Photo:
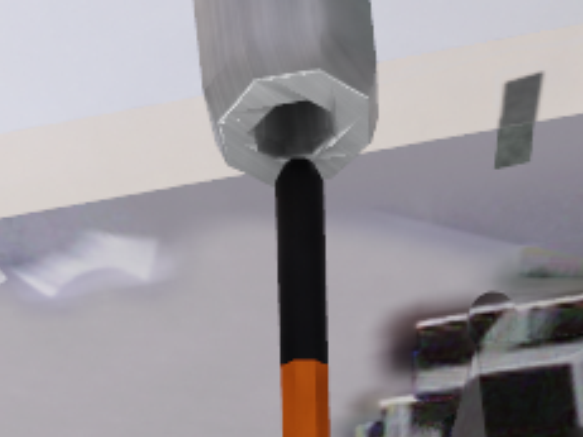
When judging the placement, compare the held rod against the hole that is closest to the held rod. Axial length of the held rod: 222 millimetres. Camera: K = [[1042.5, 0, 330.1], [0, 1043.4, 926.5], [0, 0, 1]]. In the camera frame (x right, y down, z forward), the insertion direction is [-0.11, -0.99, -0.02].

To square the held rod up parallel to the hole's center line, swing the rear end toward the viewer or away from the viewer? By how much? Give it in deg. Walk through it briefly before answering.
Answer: If it were straight, the held rod would be seen about 55° from end-on
It's seen about 62° from end-on
Its rear end leans 62 - 55 = 7° away from the viewer, so its leading end points toward the viewer
=> 7° toward

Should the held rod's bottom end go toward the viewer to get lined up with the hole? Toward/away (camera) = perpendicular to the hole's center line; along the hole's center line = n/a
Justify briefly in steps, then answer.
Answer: Leading end at [298, 164], hole at [296, 133]
Gap along the axis ≈ 2.3 mm
Pushed straight in, it lands at [297, 148]
Its miss has a component of 14.7 px away from the viewer
Scale that way ≈ 5.12 px/mm
Offset = 14.7 / 5.12 = 2.9 mm
=> Yes

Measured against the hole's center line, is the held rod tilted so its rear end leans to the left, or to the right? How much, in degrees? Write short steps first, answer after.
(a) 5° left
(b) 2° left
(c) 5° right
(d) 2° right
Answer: Leading end at [298, 164]
30 mm back along its center line: [304, 386]
If it were straight, that would be at [321, 374]
The difference has a component of 17.8 px to the left
At about 6.85 px/mm, that's 17.8 / 6.85 = 2.6 mm
Its rear end leans asin(2.6 / 30) = 5° that way, so its leading end points to the right
=> a
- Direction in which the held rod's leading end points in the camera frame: [-0.02, -0.99, -0.14]
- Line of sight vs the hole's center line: 54°
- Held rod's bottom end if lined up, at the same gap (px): [297, 150]
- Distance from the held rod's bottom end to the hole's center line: 2.9 mm
